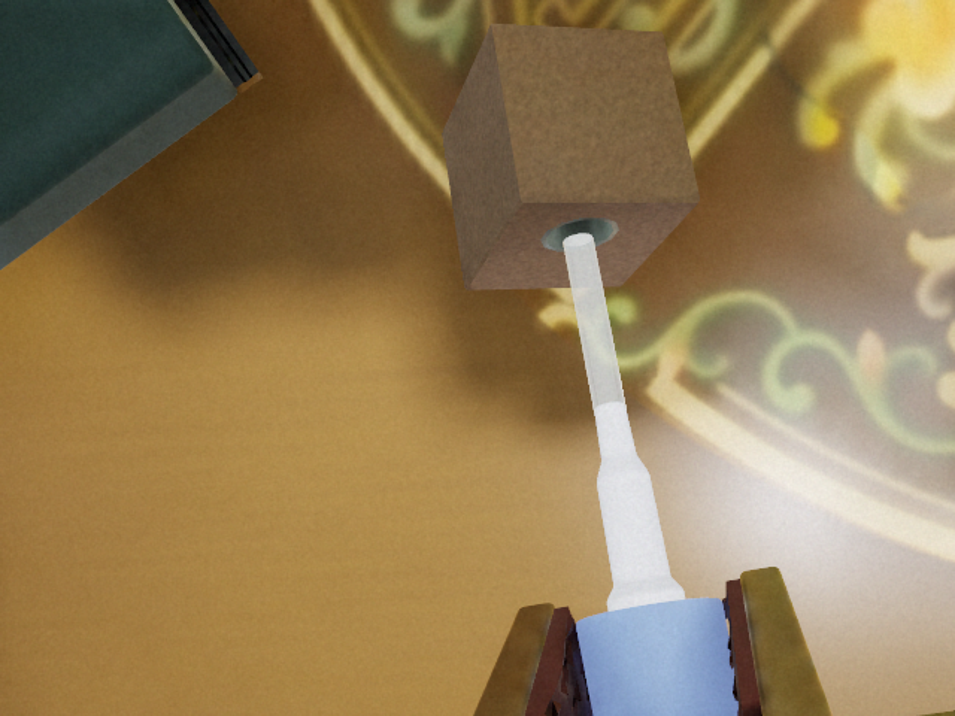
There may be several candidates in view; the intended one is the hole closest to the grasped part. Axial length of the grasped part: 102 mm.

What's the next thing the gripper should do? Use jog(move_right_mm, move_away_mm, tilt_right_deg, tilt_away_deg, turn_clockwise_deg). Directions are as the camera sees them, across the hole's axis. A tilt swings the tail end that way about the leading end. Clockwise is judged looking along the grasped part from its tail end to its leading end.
jog(0.4, 4.7, 0, 0, 0)
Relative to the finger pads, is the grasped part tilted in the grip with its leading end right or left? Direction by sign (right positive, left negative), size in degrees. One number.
-1
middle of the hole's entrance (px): (579, 235)
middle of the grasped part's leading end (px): (578, 240)
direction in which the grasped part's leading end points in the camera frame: [-0.14, -0.94, 0.31]
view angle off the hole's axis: 66°
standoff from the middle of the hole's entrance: 0.29 cm
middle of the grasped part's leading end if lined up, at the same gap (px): (582, 251)
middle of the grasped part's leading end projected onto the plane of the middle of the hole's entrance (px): (575, 223)
